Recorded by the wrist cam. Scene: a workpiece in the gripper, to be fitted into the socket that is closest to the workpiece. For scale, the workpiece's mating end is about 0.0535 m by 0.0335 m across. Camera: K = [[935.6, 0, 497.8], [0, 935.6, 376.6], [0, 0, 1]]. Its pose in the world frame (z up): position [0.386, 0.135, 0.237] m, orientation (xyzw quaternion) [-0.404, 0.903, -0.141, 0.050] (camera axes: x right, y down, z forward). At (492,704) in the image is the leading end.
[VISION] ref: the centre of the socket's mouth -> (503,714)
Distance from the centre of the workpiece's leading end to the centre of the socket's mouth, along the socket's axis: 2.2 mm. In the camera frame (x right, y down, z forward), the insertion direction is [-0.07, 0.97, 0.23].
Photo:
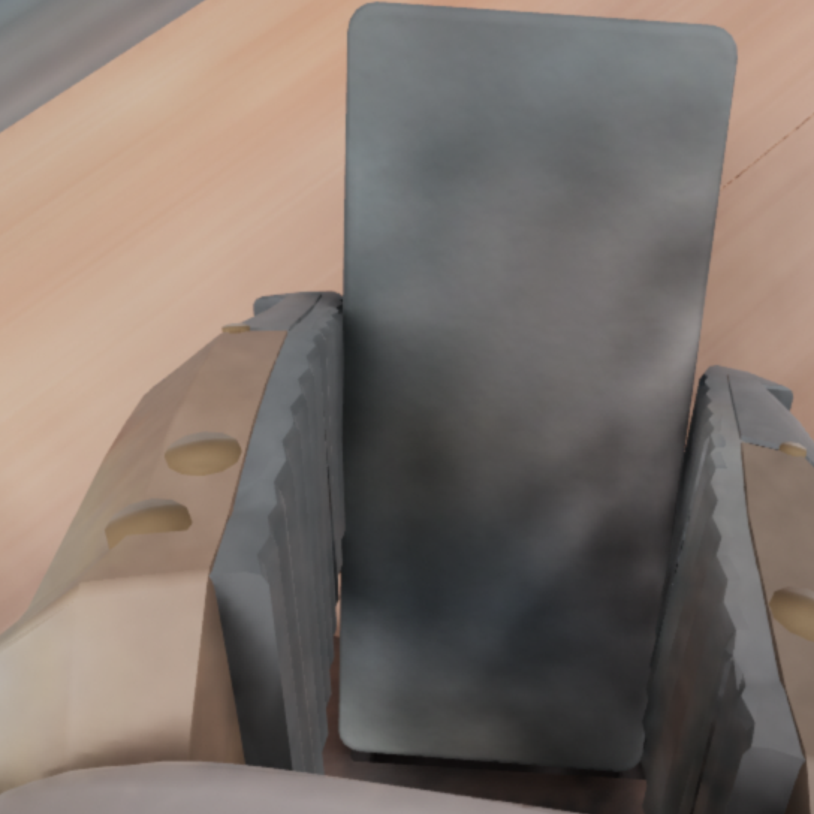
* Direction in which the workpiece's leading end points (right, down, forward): [-0.07, 0.95, 0.31]
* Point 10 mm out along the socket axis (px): (507,667)
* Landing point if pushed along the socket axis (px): (491,715)

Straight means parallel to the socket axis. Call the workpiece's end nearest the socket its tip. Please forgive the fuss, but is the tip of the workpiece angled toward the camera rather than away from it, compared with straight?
No

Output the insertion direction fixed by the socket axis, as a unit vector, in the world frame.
[-0.60, 0.62, -0.51]

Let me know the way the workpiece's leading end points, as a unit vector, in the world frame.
[-0.57, 0.58, -0.58]

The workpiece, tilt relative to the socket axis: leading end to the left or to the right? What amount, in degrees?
0°
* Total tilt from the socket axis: 5°
